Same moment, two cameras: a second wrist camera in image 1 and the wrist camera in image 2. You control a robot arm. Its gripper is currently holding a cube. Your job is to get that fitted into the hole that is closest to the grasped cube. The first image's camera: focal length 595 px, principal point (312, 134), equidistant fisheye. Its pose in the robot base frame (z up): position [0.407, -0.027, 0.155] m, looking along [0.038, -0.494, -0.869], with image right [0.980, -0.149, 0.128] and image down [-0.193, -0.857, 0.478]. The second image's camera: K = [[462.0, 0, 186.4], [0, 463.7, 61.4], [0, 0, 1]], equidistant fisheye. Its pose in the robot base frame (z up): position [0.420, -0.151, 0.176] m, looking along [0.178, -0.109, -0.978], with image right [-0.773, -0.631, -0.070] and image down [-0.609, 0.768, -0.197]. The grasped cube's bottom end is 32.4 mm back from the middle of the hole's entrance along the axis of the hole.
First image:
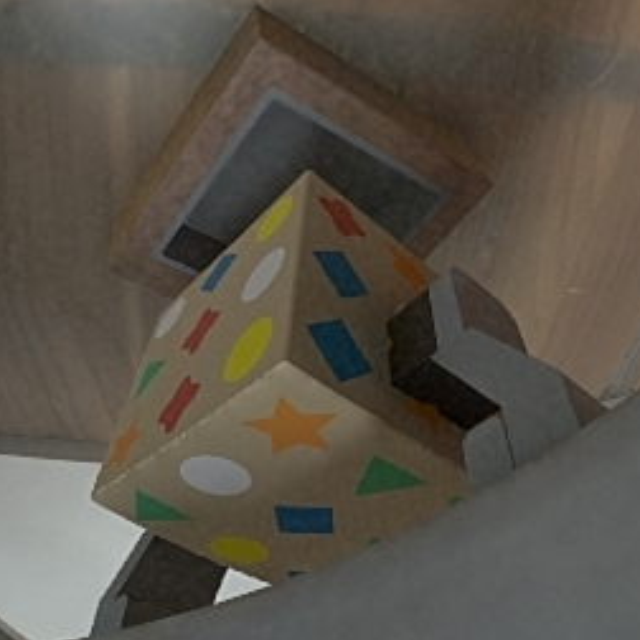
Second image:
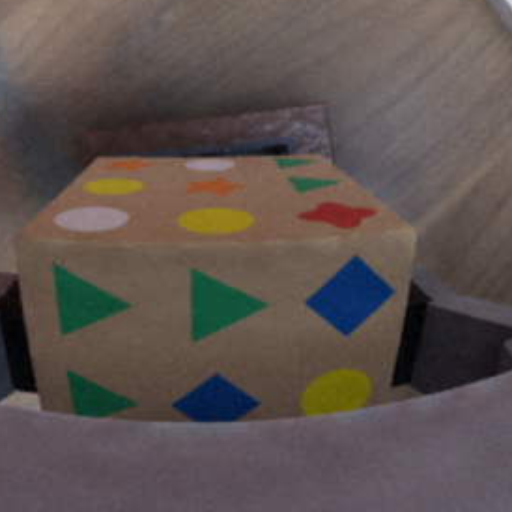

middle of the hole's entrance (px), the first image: (301, 227)
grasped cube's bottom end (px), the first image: (318, 315)
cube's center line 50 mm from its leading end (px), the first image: (306, 500)
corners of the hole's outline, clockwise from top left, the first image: (273, 97), (442, 196), (322, 323), (160, 254)
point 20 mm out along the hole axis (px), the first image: (310, 276)
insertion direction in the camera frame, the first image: [-0.13, -0.48, 0.87]
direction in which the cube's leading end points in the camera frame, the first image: [0.05, -0.39, 0.92]
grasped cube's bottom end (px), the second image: (209, 260)
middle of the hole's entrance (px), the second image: (210, 240)
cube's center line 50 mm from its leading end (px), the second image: (215, 388)
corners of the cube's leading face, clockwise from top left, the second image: (97, 156), (320, 153), (307, 341), (110, 343)
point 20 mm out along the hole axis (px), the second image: (208, 253)
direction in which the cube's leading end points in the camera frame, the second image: [0.03, 0.00, 1.00]
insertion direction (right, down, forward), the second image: [0.07, 0.20, 0.98]
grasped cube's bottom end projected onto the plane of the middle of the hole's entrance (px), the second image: (211, 237)
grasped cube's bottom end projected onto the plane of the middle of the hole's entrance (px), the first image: (302, 230)
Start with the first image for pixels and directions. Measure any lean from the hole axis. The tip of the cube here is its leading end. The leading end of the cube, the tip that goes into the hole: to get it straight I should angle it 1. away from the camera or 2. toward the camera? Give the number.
2
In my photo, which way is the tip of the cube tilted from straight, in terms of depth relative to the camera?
Away from the camera
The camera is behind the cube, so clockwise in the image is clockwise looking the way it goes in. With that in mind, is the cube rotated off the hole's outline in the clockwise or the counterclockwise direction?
It's rotated off in the clockwise direction.
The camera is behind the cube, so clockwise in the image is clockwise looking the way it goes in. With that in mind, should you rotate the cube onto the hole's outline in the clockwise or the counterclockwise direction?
Rotate it in the counterclockwise direction.
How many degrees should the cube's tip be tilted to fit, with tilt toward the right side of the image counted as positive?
-9°
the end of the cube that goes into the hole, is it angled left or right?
right
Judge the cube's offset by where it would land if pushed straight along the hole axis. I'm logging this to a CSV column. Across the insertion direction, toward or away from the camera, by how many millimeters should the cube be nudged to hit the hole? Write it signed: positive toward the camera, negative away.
1
